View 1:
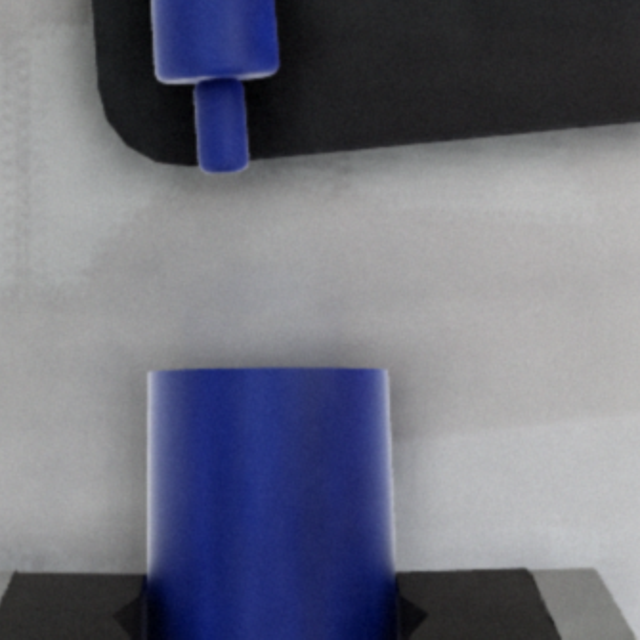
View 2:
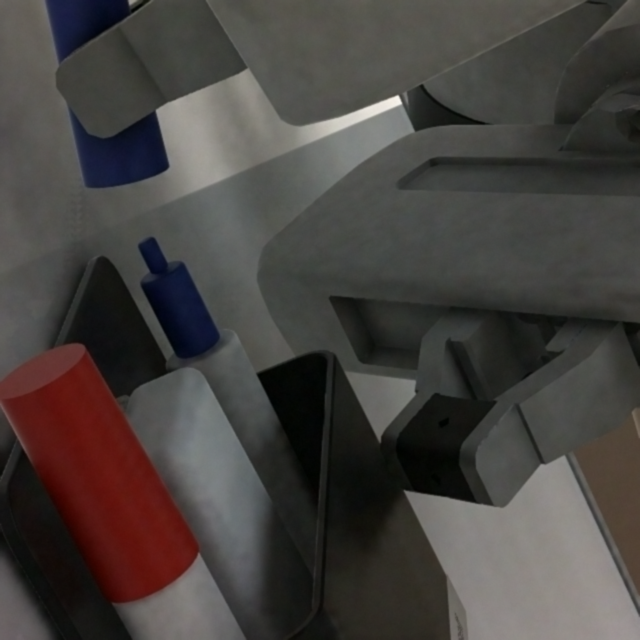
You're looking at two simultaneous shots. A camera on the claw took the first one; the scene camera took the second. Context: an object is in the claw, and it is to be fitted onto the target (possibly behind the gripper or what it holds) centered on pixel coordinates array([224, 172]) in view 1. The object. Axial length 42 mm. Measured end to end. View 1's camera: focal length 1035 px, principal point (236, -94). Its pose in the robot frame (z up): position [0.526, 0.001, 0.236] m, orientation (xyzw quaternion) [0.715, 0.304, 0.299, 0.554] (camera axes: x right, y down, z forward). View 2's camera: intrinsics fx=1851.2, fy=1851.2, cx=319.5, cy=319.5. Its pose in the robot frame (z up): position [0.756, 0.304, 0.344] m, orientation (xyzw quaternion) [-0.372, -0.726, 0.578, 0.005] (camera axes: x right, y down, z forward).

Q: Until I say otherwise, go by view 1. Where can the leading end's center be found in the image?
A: (267, 371)

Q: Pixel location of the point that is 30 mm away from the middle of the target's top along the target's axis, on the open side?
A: (257, 557)

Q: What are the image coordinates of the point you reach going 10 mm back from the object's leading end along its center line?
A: (270, 516)

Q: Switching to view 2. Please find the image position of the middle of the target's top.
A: (144, 239)

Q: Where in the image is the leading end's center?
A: (126, 175)

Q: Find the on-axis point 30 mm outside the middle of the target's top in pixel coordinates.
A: (81, 120)

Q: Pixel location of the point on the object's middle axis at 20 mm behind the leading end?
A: (105, 84)

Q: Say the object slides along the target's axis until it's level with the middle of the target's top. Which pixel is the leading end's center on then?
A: (158, 236)

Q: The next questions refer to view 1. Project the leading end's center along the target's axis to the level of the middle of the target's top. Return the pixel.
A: (249, 172)

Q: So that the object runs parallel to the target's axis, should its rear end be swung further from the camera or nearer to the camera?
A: Further

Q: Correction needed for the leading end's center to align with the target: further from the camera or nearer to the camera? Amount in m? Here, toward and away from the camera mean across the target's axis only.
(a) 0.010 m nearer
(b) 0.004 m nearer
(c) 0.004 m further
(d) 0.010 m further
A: c

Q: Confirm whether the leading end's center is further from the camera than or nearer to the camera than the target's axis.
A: Nearer

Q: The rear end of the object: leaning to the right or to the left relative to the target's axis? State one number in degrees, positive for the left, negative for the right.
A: 5

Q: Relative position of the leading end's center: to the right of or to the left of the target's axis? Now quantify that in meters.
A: 0.002 m right

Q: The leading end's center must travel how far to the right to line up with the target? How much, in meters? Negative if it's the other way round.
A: -0.002

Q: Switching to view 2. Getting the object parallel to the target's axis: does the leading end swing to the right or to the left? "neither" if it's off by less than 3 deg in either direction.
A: Right

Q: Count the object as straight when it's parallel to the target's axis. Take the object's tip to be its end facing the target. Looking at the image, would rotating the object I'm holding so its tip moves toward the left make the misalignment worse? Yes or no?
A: Yes

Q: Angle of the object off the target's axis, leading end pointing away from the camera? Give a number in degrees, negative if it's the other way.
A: -1

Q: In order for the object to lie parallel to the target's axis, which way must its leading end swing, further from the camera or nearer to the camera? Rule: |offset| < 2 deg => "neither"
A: neither
